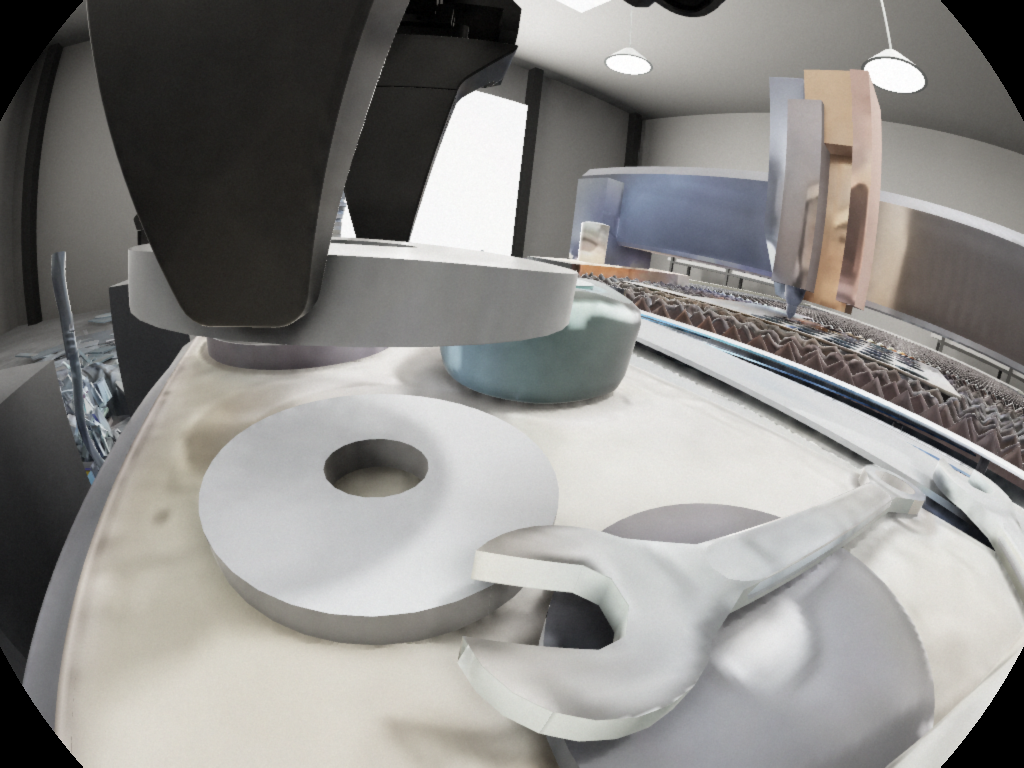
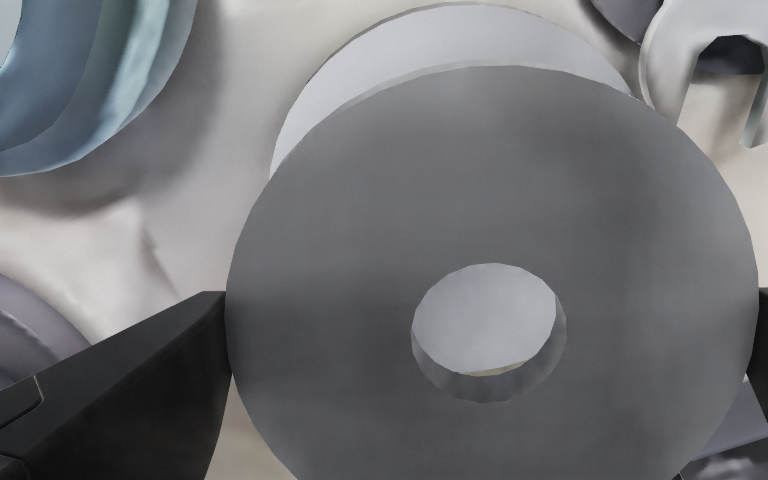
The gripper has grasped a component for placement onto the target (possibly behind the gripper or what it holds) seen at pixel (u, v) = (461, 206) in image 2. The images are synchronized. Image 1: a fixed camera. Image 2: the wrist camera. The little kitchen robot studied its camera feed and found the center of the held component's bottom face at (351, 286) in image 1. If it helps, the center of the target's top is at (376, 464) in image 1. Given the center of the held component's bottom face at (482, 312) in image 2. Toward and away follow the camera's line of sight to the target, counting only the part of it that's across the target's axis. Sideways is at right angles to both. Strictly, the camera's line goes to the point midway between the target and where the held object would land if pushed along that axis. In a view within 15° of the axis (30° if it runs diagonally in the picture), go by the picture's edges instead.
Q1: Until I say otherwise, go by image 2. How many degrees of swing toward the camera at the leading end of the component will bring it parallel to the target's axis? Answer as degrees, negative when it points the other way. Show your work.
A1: If it were straight, the component would be seen about 29° from end-on
It's seen about 26° from end-on
Its tail end leans 29 - 26 = 3° toward the camera, so its leading end points away from the camera
So: 3
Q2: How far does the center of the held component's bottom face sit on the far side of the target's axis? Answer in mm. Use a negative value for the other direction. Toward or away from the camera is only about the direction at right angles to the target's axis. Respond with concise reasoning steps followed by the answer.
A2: Image 2: leading end at (482, 312), target at (461, 206)
Image 1: leading end at (351, 286), target at (376, 464)
Let g be the gap along the axis, d the offset away from image 2's camera, and s the offset to the right in image 2
s ≈ -0.6 mm
In image 2 it looks 16.1 mm out along the axis: 0.35 g + 0.94 d + 0.01 s = 16.1
In image 1 it looks 30.1 mm out along the axis: 0.84 g - 0.04 d - 0.54 s = 30.1
Solving: g = 35.6 mm, d = 3.9 mm
So: 3.9
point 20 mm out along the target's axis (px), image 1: (372, 371)
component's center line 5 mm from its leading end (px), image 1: (353, 257)
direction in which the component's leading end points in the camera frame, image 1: [-0.16, 0.93, 0.33]
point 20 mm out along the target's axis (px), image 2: (471, 247)
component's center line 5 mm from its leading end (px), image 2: (486, 327)
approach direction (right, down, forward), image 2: [0.01, -0.38, 0.92]
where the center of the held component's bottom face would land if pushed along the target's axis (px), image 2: (462, 225)
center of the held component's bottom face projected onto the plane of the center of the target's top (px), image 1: (357, 464)
